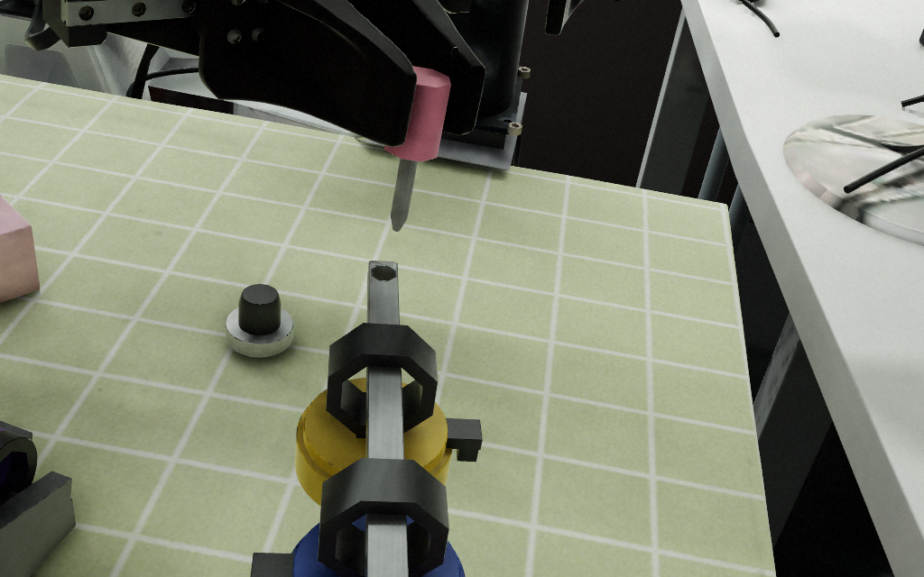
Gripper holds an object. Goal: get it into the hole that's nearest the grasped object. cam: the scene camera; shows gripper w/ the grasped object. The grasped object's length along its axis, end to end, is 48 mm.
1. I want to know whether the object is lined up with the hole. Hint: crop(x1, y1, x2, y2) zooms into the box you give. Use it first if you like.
crop(280, 100, 490, 310)
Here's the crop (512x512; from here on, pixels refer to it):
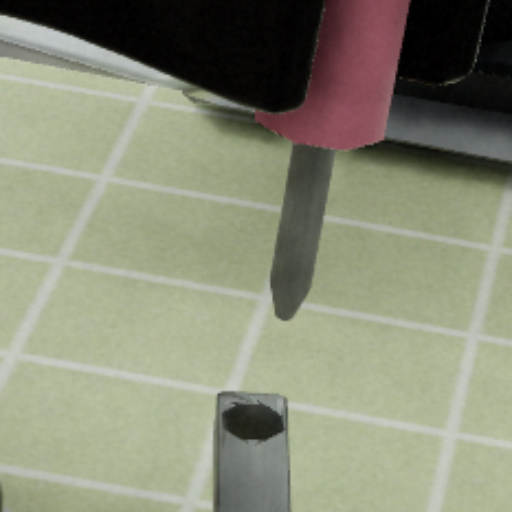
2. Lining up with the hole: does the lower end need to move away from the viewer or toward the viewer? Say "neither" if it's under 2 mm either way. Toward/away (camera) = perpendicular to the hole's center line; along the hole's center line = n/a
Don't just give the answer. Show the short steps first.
Lower end at (283, 318), hole at (252, 421)
Gap along the axis ≈ 15.8 mm
Pushed straight in, it lands at (272, 424)
Its miss has a component of 0.2 px toward the viewer
Scale that way ≈ 4.59 px/mm
Offset = 0.2 / 4.59 = 0.0 mm
Answer: neither
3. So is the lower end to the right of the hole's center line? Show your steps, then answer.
Lower end at (283, 318), hole at (252, 421)
Gap along the axis ≈ 15.8 mm
Pushed straight in, it lands at (272, 424)
Its miss has a component of 20.2 px to the right
Scale that way ≈ 8.01 px/mm
Offset = 20.2 / 8.01 = 2.5 mm
Answer: yes
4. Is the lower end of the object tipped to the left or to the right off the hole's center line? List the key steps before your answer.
Lower end at (283, 318)
30 mm back along its center line: (324, 90)
If it were straight, that would be at (307, 98)
The difference has a component of 16.0 px to the right
At about 8.71 px/mm, that's 16.0 / 8.71 = 1.8 mm
Its top leans asin(1.8 / 30) = 3° that way, so its lower end points to the left
Answer: left
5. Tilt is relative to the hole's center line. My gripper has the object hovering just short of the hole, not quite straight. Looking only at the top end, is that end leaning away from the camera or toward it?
Away from the camera.
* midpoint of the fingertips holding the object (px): (391, 9)
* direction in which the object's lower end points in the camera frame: [-0.19, 0.85, 0.49]
